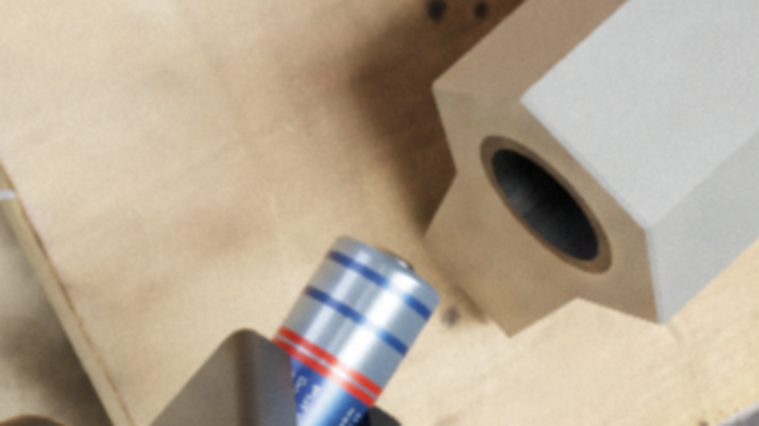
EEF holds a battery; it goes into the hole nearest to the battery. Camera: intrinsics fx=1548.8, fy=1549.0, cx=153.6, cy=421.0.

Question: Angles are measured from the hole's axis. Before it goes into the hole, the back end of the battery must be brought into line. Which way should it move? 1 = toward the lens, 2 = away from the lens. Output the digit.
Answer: 1
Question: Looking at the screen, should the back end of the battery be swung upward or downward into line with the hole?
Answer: upward
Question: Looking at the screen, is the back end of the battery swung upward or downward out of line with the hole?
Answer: downward
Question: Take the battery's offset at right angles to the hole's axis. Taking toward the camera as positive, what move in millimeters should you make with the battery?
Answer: -3.1 mm
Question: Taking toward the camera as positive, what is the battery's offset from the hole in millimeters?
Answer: 3.1 mm
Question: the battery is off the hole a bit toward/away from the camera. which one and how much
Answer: toward, 3.1 mm
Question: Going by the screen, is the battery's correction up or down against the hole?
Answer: The correction is down on the screen.
